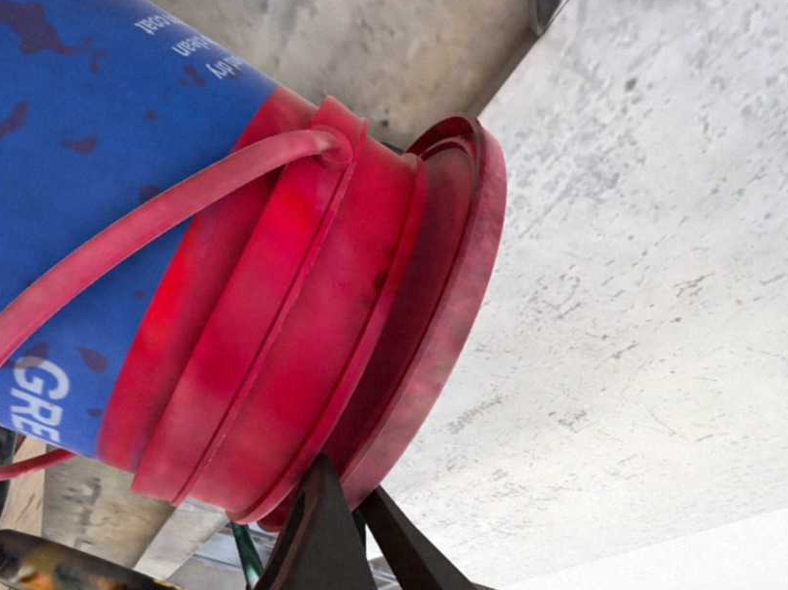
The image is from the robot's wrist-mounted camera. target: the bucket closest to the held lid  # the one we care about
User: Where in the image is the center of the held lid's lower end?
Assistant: (340, 313)
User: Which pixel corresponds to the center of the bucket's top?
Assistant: (316, 334)
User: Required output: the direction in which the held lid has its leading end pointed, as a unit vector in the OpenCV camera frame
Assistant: [-0.86, -0.41, -0.30]
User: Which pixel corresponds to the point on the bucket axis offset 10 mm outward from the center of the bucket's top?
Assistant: (333, 342)
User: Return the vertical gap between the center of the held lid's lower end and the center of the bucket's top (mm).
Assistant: 3
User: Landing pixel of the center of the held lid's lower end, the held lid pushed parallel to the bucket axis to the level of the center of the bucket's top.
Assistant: (334, 310)
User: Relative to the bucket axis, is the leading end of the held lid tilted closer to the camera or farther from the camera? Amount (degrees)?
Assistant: 1 degree closer
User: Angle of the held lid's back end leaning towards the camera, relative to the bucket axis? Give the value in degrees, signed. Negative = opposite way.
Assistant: -1
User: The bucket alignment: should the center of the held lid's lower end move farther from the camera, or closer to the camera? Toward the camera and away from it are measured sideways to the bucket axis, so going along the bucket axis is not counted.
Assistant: farther
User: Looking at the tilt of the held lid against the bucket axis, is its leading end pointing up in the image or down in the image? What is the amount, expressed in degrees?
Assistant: 1 degree down
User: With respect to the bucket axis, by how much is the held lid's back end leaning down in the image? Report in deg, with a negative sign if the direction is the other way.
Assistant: -1
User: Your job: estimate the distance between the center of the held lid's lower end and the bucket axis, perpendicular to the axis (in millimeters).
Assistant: 20
